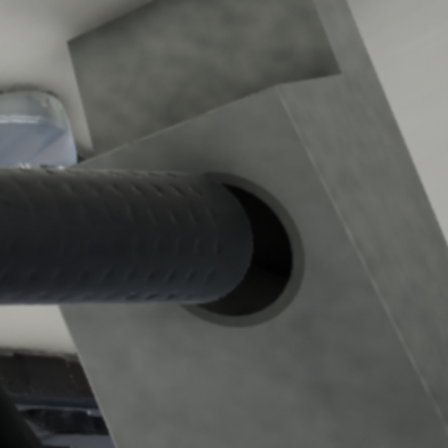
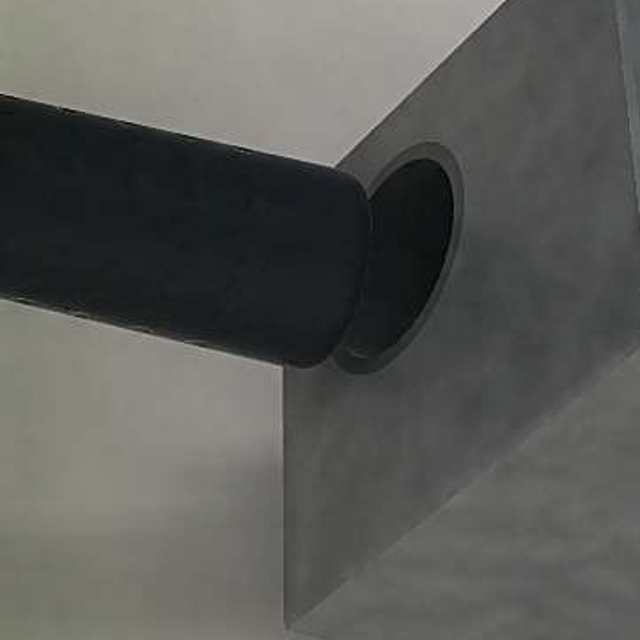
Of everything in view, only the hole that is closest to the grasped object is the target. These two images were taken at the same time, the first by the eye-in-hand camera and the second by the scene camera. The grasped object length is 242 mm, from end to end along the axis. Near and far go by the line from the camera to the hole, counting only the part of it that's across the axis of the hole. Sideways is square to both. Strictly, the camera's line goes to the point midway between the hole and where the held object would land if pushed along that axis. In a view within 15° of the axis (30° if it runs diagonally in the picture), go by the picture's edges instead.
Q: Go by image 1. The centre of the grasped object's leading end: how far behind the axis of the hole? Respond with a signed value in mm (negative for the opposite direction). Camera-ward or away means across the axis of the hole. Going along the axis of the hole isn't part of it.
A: 1.7
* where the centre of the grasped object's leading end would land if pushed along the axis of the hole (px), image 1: (202,233)
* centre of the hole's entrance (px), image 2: (392,257)
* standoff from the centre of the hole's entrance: 5.0 mm
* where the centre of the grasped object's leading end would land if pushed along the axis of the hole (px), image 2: (374,288)
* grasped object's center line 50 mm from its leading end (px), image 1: (38,235)
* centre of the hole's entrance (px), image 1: (221,249)
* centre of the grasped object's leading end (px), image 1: (192,237)
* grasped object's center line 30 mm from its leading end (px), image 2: (70,211)
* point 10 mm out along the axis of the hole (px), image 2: (315,227)
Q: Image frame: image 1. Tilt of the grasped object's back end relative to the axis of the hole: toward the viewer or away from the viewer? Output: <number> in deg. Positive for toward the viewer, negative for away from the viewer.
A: 0
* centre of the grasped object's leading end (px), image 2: (336,273)
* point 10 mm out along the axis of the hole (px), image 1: (201,258)
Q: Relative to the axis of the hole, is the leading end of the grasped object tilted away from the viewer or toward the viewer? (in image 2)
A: toward
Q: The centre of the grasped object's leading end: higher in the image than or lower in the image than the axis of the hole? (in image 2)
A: lower
